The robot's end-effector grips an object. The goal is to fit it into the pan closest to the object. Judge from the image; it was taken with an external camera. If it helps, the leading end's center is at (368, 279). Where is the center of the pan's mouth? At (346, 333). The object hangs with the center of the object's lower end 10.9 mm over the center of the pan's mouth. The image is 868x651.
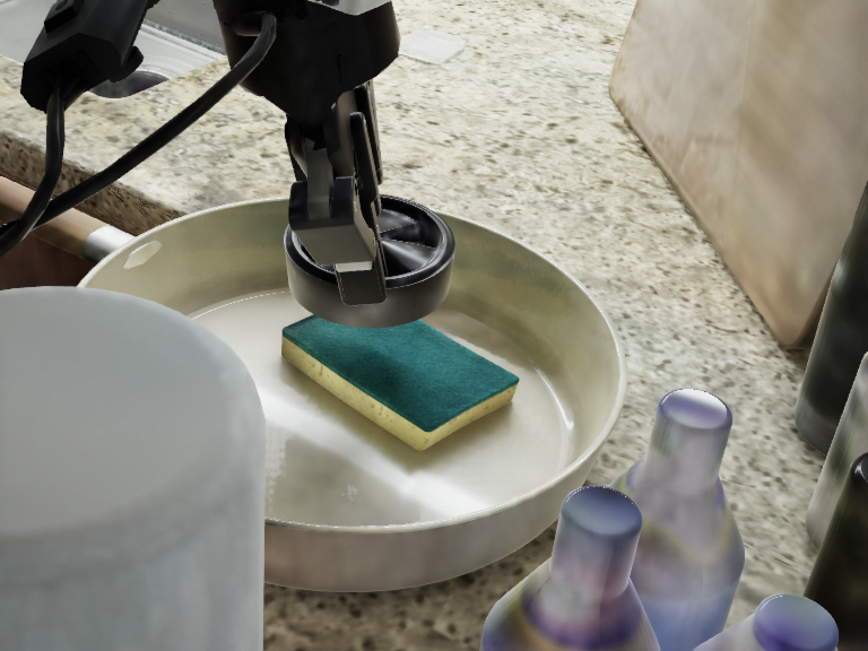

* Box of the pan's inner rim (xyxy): [61, 197, 619, 524]
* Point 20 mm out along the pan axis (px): (348, 300)
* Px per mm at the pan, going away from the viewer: 1.1
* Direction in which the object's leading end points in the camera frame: [-0.06, 0.81, 0.59]
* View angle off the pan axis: 55°
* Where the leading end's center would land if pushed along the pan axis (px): (367, 296)
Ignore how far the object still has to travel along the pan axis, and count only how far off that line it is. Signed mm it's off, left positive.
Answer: -9.4 mm
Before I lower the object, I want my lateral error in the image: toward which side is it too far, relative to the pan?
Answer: The right.
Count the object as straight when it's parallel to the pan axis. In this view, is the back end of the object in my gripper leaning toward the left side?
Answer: Yes
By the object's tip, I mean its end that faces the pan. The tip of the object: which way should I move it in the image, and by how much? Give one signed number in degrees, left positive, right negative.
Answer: 2°
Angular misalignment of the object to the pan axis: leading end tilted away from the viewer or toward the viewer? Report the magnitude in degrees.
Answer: 1° away
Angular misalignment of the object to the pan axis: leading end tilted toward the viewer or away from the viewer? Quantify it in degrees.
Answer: 1° away
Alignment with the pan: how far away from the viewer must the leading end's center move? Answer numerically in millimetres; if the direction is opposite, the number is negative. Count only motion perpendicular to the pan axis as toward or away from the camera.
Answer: -35.2
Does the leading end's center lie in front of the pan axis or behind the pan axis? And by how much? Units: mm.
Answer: 35.2 mm behind
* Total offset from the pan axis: 36.5 mm
